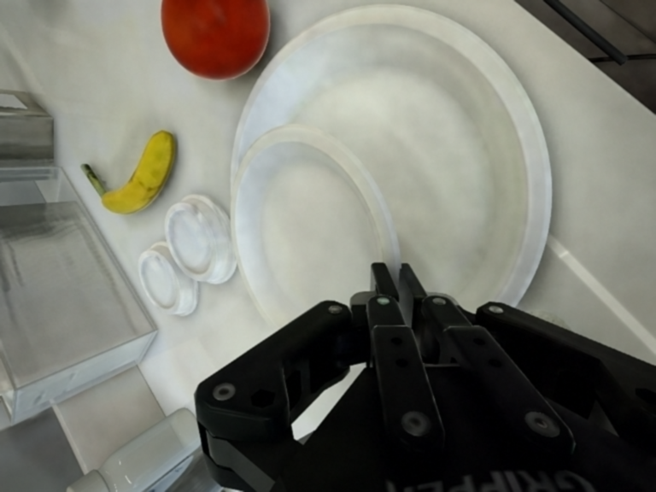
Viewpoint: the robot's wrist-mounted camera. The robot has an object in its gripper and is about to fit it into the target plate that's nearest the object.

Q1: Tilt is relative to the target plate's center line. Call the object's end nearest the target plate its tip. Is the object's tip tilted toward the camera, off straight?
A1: Yes.
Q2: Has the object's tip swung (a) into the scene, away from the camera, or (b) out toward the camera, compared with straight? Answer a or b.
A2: b
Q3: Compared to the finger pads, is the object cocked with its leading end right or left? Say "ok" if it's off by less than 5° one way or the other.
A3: right
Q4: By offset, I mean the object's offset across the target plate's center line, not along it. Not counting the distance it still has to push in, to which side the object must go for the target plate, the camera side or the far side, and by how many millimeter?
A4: To the camera side, 22.6 mm.
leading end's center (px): (308, 247)
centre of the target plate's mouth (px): (344, 208)
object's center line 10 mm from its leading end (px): (297, 251)
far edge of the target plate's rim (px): (244, 239)
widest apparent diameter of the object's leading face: 174 px
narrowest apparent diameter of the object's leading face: 116 px
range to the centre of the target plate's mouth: 21.9 cm
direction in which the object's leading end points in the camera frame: [0.68, -0.23, 0.70]
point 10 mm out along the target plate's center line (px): (335, 209)
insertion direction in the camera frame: [0.56, -0.21, 0.80]
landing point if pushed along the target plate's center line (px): (325, 242)
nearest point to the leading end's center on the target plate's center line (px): (328, 211)
